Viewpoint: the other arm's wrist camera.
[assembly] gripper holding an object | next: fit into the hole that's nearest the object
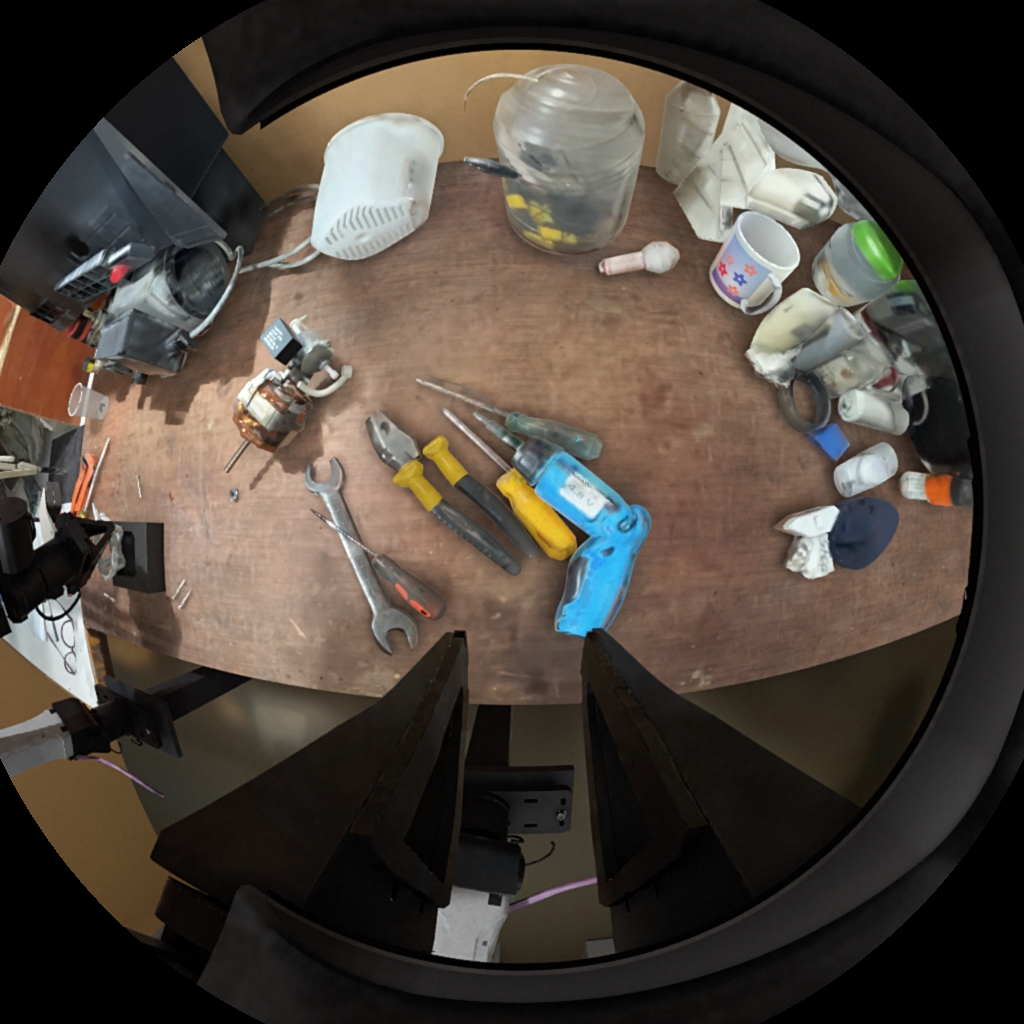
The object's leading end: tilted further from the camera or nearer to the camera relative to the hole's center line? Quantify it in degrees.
8° nearer

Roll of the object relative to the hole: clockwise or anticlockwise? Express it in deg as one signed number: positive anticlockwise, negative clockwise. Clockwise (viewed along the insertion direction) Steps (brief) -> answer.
Across its leading end, its midline runs from (116, 526) to (119, 565)
Matched to the hole, that would run from (116, 526) to (119, 565)
So it's rolled about 0°
So: 0
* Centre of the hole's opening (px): (124, 554)
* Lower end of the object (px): (117, 545)
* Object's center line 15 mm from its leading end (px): (109, 546)
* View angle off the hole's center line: 58°
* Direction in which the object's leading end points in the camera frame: [0.15, -0.03, 0.99]
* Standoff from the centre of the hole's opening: 7.6 mm
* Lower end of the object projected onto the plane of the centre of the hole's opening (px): (121, 545)
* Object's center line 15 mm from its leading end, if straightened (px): (110, 546)
